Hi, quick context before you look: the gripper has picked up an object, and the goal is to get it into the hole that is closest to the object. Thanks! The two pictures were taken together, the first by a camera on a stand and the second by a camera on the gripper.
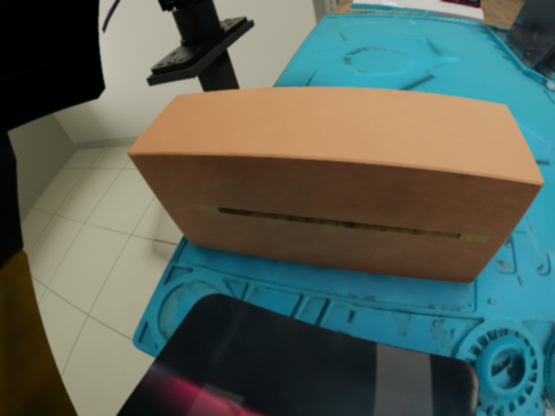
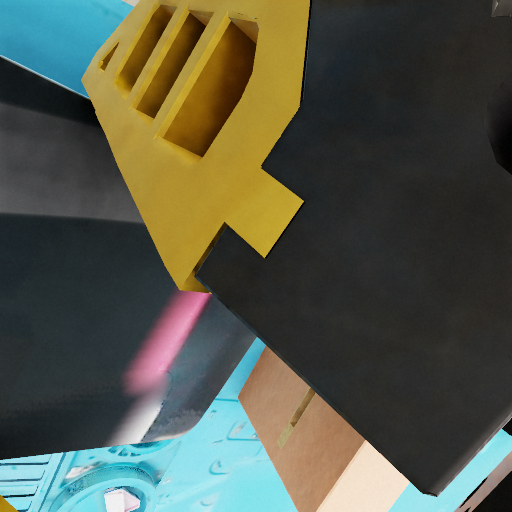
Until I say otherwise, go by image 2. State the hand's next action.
Tilt the object's tail end 14° away from the viewer, pivoting on its leading end. Move the object 5 mm toward the top of the picture and 4 mm toward the viewer. Then push it straight in.
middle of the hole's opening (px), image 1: [333, 223]
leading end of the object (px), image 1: [337, 331]
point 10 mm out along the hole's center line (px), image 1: [328, 250]
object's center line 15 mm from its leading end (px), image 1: [317, 383]
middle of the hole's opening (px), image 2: [349, 331]
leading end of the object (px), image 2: [256, 334]
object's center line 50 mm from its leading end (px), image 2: [105, 318]
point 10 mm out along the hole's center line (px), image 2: [327, 327]
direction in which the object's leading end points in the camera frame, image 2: [0.64, 0.19, 0.74]
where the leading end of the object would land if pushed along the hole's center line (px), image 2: [337, 346]
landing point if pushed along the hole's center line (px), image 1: [355, 227]
